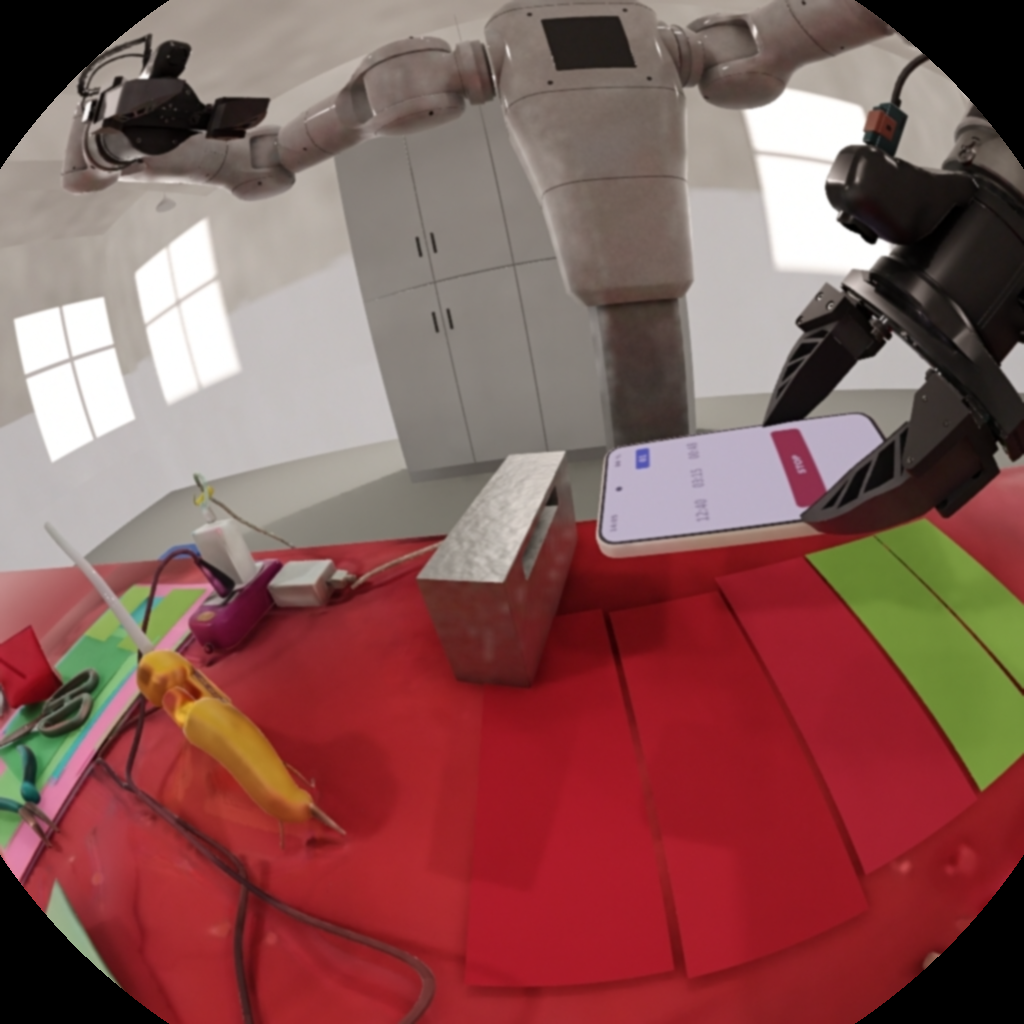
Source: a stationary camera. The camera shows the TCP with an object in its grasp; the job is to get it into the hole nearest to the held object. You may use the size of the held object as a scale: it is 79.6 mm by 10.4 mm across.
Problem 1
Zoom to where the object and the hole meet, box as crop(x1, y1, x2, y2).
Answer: crop(410, 340, 930, 860)
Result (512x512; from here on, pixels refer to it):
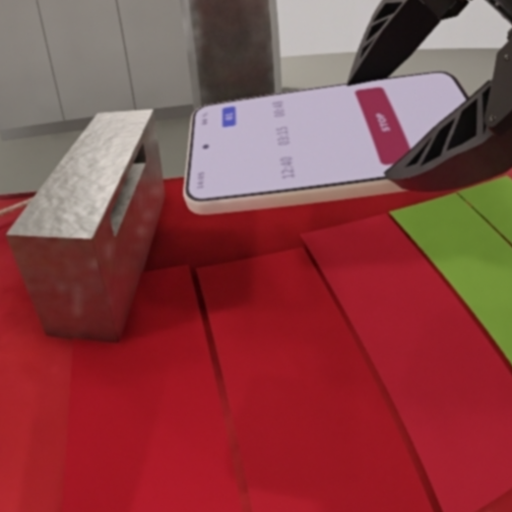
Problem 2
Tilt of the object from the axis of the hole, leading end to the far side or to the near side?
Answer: far side
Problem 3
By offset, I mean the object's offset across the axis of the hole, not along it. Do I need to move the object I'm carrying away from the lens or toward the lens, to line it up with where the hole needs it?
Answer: I need to move it away from the lens.
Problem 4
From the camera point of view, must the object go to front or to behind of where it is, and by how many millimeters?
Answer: To behind, 6.2 mm
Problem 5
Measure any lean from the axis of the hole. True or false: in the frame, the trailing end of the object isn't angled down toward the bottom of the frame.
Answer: True
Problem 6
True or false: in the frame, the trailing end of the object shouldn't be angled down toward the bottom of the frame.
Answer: False
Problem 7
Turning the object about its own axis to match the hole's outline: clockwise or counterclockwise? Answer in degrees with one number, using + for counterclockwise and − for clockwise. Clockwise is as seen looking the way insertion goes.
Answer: -16.1
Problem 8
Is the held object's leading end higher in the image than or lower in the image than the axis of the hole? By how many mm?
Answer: higher, 15.1 mm
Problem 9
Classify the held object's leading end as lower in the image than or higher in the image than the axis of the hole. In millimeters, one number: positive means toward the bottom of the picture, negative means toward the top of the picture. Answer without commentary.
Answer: -15.1
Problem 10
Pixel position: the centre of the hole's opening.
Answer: [130, 184]
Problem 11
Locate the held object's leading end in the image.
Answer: [189, 156]
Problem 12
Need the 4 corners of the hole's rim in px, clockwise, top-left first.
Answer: [143, 141], [146, 161], [114, 239], [109, 215]
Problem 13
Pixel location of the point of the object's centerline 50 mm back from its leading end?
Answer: [278, 144]
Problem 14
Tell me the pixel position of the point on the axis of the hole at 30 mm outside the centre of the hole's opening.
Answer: [181, 183]
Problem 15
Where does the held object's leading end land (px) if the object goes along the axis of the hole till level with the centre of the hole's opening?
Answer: [127, 158]
